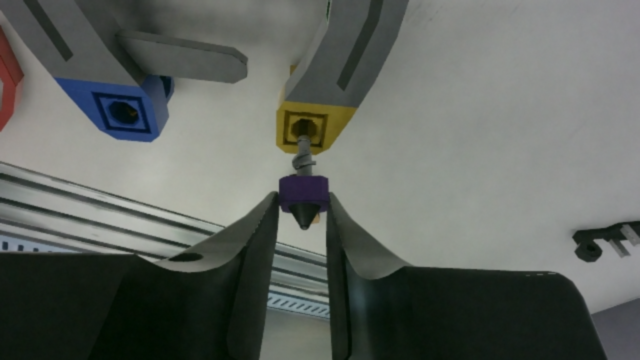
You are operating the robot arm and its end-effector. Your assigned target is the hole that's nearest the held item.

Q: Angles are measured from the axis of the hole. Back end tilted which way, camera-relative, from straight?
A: Away from the camera.

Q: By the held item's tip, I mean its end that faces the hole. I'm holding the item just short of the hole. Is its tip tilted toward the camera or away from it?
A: Toward the camera.
